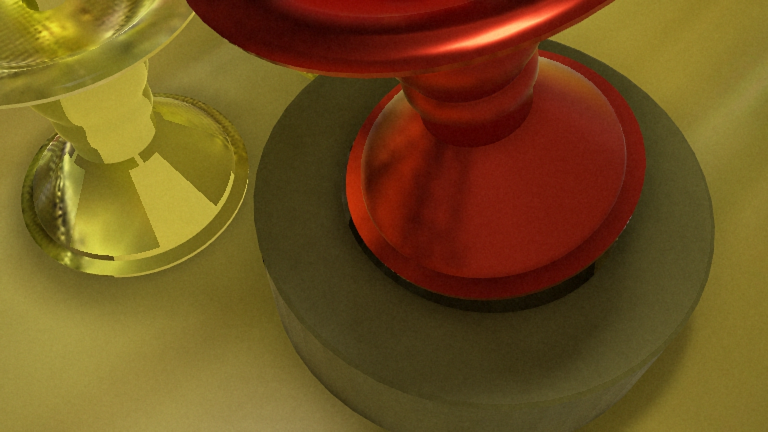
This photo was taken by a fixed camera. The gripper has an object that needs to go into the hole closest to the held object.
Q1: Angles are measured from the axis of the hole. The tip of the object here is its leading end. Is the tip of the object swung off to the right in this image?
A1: Yes.
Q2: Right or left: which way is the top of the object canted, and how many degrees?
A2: Left, 13 degrees
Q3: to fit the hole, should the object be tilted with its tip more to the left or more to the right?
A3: left
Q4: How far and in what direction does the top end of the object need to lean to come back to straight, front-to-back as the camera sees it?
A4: 6° away from the camera
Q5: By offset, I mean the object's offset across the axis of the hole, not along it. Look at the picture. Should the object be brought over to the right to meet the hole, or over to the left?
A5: left
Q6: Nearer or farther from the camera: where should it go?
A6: farther
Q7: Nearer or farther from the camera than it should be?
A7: nearer
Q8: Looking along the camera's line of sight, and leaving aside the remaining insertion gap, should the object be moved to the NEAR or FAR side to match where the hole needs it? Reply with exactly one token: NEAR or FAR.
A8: FAR
